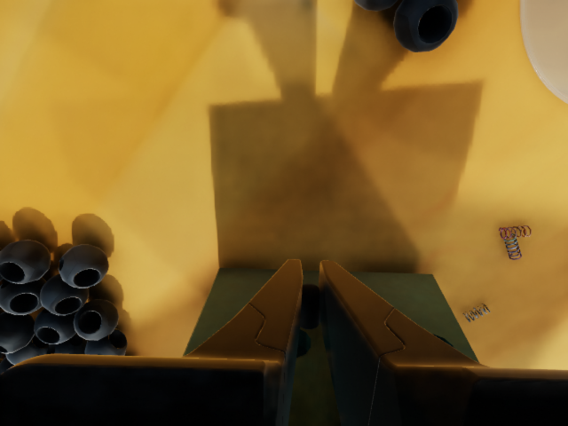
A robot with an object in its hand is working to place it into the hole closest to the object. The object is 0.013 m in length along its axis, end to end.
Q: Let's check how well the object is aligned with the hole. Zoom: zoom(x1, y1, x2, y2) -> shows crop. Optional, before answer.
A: zoom(240, 270, 350, 380)
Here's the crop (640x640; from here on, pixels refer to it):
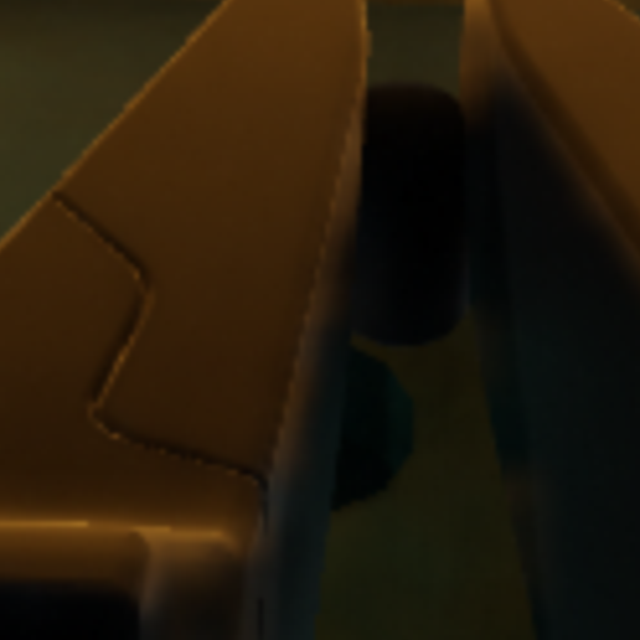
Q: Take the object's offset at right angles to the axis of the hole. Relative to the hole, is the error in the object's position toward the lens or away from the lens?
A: Away from the lens
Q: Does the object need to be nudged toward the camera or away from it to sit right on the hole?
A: Toward it
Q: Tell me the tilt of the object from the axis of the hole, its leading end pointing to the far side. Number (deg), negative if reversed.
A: -6
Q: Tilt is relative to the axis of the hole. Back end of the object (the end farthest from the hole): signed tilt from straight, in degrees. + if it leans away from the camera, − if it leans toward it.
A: 6°
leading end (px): (399, 306)
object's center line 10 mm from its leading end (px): (404, 156)
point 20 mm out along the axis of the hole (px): (302, 147)
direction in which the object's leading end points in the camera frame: [0.00, 0.94, 0.35]
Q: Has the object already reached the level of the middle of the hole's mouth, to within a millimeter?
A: no
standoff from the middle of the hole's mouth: 7.0 mm
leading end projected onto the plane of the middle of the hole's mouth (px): (397, 396)
